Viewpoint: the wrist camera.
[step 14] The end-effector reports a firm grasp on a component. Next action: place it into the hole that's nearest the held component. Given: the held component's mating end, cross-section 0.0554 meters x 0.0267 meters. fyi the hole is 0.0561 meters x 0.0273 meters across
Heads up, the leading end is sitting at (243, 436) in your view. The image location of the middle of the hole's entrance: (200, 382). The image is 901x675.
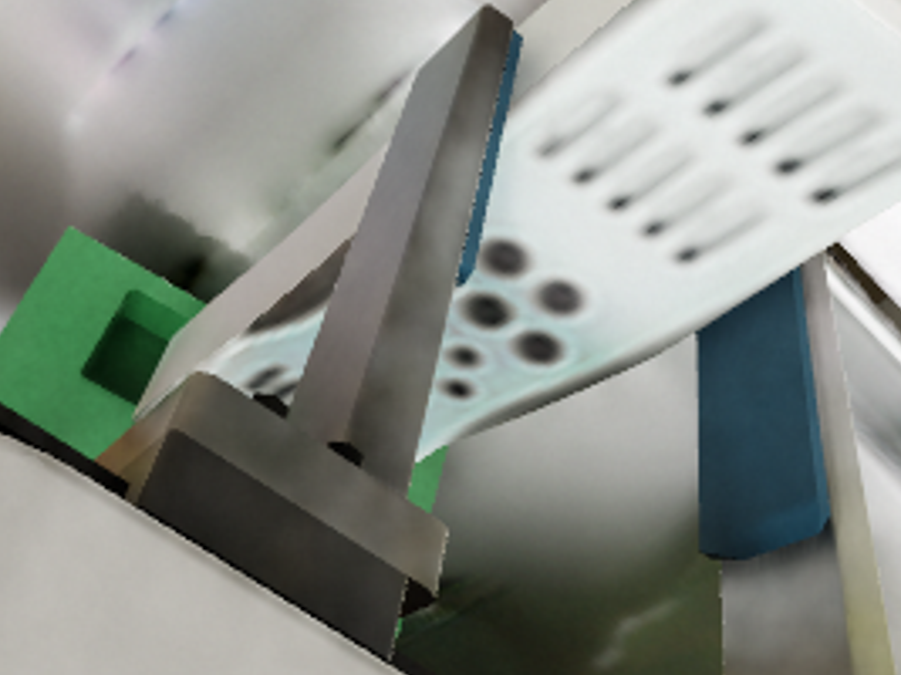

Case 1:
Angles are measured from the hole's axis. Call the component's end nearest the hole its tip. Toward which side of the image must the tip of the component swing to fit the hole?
Right

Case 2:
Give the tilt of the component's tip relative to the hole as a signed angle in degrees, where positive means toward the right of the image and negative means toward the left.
-10°

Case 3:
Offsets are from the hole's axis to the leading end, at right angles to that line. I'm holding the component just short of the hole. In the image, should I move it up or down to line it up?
up

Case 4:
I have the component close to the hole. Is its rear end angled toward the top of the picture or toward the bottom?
Top

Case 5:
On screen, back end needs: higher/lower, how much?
Lower, 6°
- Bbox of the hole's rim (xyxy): [78, 284, 311, 485]
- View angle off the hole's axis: 26°
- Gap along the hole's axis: 6.1 mm
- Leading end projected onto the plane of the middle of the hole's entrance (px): (234, 443)
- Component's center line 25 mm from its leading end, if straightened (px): (281, 404)
